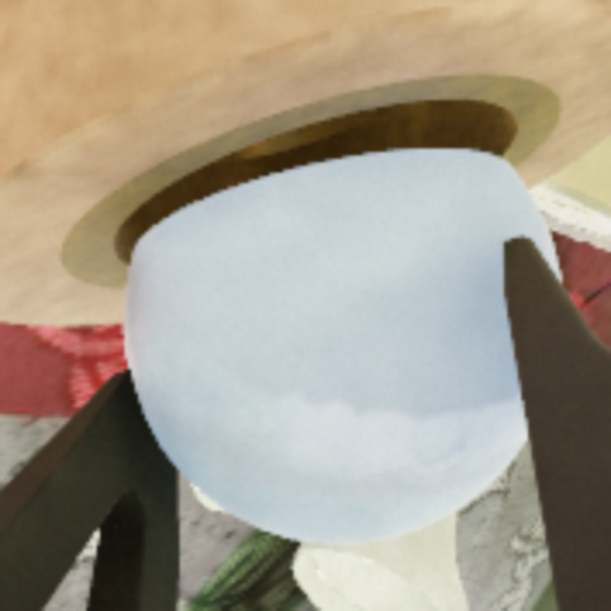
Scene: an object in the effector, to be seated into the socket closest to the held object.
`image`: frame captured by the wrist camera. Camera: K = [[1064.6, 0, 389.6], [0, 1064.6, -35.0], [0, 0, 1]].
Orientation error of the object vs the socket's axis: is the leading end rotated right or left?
Right
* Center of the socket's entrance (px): (323, 194)
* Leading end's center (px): (329, 220)
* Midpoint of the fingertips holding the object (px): (333, 338)
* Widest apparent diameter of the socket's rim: 423 px
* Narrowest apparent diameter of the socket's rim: 121 px
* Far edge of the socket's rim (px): (338, 243)
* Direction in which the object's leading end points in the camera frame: [-0.22, -0.86, 0.46]
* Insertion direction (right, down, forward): [-0.31, -0.84, 0.45]
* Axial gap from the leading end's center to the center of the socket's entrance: 4.2 mm
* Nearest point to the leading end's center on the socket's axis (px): (331, 220)
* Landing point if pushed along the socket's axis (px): (321, 193)
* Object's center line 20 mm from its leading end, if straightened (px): (370, 356)
